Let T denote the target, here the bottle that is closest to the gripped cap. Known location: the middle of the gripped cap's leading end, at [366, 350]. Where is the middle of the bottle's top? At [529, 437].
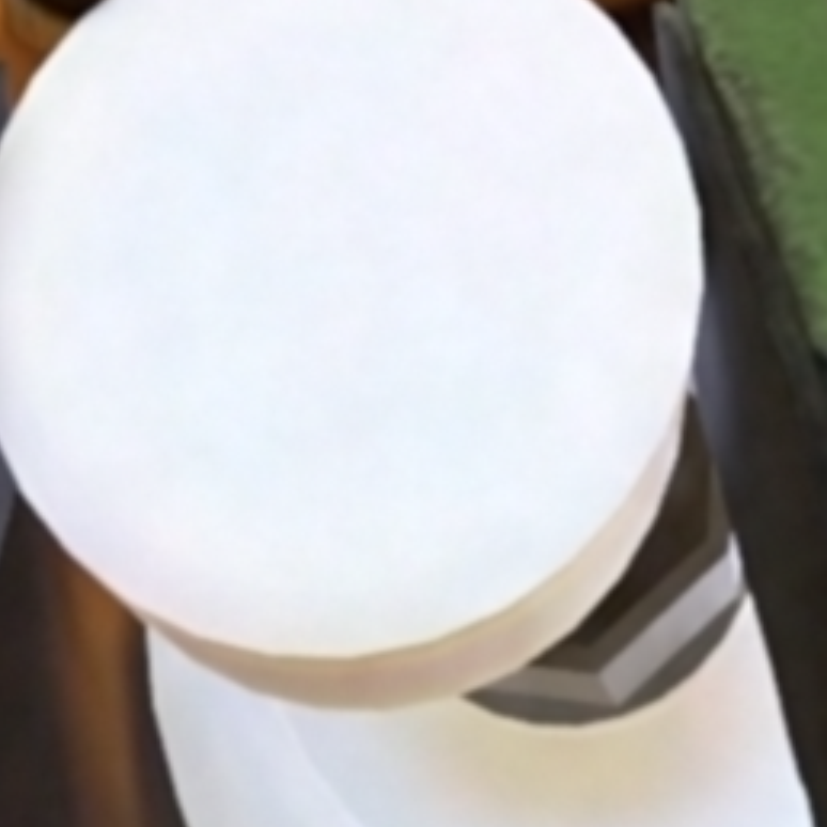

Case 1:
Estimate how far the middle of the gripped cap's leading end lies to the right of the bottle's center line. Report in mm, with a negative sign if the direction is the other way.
-5.3
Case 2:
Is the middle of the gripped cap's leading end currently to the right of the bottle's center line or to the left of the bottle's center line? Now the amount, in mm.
5.3 mm left
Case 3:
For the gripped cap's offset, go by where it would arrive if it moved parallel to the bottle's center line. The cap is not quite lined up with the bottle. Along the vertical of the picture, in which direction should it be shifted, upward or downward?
Upward
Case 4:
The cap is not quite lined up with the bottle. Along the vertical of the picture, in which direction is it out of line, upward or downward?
Downward
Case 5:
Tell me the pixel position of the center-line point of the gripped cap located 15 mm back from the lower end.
[339, 266]
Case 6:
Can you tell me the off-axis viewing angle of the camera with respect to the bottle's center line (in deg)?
13
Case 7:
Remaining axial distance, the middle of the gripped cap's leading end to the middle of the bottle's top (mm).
Unclear when looking along the axis: about 21 to 37 mm. A look from the side would help.
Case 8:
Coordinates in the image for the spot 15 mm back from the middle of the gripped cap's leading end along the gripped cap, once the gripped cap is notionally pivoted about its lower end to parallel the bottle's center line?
[312, 271]
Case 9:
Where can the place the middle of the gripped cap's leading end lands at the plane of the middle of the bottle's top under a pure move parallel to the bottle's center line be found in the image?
[446, 468]
